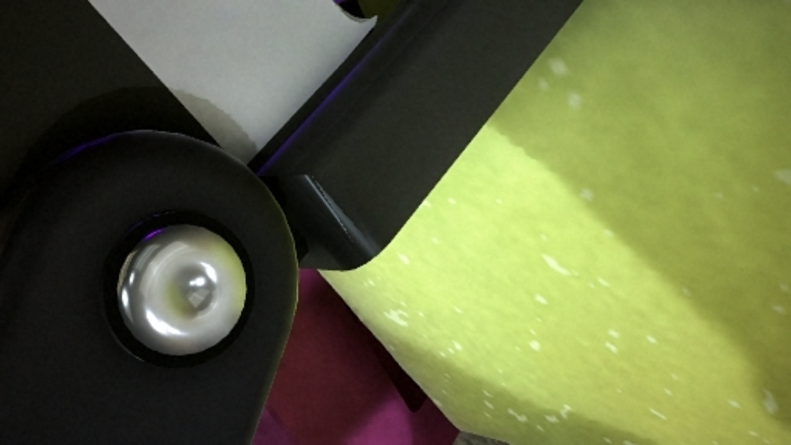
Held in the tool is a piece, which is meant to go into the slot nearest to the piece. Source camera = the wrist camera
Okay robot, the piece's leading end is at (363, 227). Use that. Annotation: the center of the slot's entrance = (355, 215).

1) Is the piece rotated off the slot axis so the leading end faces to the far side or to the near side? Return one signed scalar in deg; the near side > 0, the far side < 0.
-13.9
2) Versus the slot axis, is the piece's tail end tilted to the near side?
Yes
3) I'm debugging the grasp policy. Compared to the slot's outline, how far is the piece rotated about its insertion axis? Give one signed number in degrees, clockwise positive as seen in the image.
-4.4°
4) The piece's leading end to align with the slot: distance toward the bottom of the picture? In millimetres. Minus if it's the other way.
-1.8
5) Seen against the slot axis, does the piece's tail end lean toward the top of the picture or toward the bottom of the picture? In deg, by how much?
Up, 0.5°
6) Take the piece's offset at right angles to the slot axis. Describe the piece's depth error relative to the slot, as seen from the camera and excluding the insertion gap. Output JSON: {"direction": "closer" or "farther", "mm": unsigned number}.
{"direction": "closer", "mm": 6.2}
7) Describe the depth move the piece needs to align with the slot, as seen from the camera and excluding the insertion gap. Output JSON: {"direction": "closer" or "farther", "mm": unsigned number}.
{"direction": "farther", "mm": 6.2}
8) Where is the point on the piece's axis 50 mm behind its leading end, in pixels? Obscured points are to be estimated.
(657, 217)
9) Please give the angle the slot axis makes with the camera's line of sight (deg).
46.9°
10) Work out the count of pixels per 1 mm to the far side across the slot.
4.4
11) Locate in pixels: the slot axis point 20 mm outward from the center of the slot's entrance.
(461, 211)
